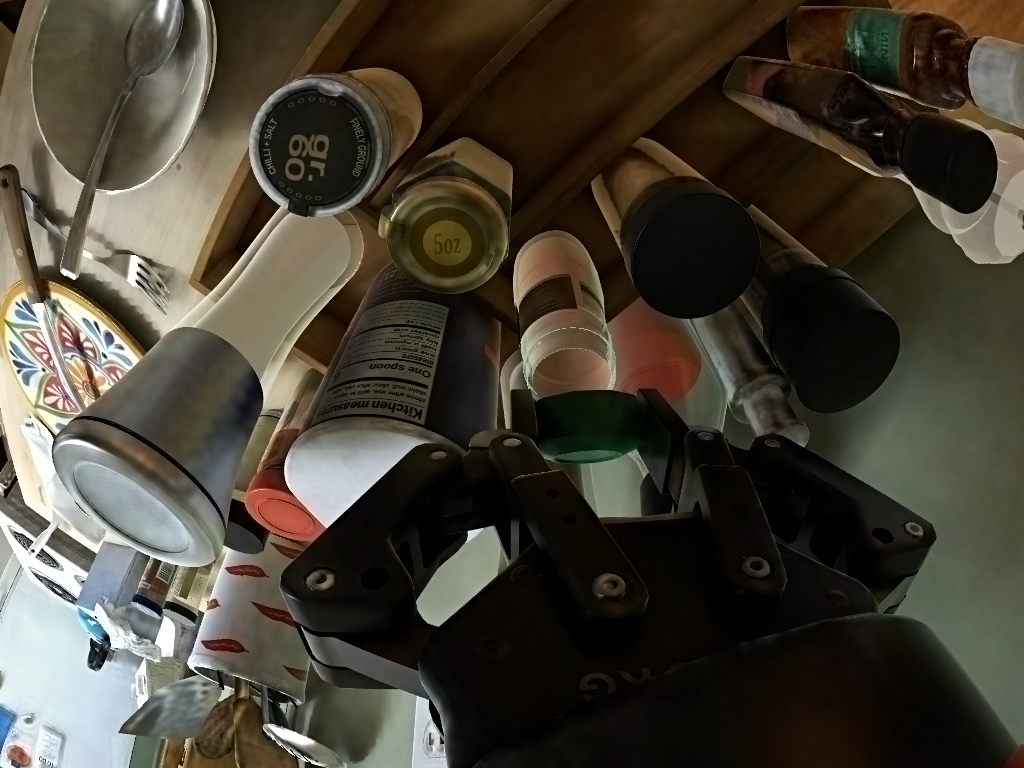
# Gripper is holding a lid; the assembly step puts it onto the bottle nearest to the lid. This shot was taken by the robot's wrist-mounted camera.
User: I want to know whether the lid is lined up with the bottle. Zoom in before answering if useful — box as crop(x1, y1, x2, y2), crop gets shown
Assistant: crop(480, 280, 700, 500)
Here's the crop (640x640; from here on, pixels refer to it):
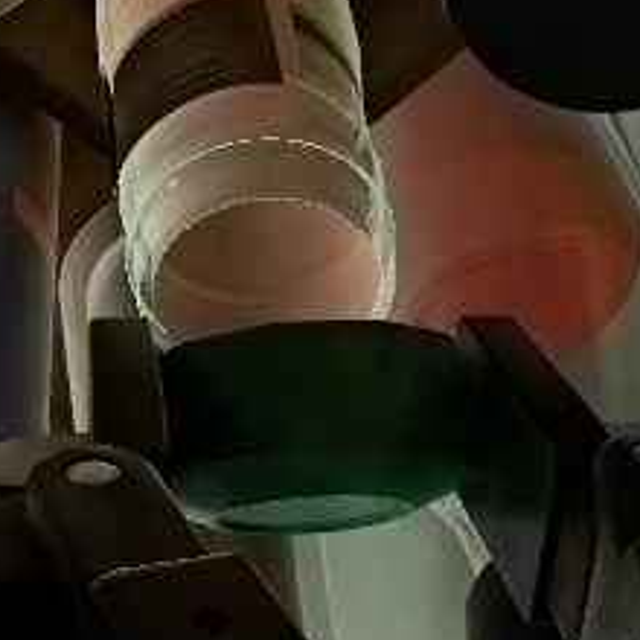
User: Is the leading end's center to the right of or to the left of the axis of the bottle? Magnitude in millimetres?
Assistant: Right, 2.8 mm
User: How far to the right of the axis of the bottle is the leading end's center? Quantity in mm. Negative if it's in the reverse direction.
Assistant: +2.8
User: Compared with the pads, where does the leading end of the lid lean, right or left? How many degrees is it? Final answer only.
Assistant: Left, 1°
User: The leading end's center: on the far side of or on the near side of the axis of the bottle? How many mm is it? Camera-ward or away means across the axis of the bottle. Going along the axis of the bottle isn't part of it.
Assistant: Near side, 3.4 mm
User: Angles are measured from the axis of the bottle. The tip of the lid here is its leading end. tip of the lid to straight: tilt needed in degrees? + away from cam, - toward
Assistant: +30°
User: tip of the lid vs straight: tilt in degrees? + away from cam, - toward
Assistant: -30°
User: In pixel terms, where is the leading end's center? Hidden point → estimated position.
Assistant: [301, 373]
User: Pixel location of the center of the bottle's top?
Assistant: [267, 295]
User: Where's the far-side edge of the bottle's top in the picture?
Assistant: [282, 388]
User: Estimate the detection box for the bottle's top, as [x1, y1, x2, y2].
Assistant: [137, 189, 396, 388]
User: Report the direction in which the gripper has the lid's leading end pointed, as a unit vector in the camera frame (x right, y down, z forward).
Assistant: [-0.03, -0.94, 0.34]
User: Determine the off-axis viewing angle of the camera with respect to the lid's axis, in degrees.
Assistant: 74°
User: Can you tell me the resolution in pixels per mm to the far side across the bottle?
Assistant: 5.7
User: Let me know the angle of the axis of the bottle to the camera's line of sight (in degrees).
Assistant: 40°
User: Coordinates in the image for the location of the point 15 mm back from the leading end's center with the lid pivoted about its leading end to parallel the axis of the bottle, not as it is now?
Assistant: [315, 464]
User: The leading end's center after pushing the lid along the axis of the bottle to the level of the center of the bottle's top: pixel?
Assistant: [285, 272]
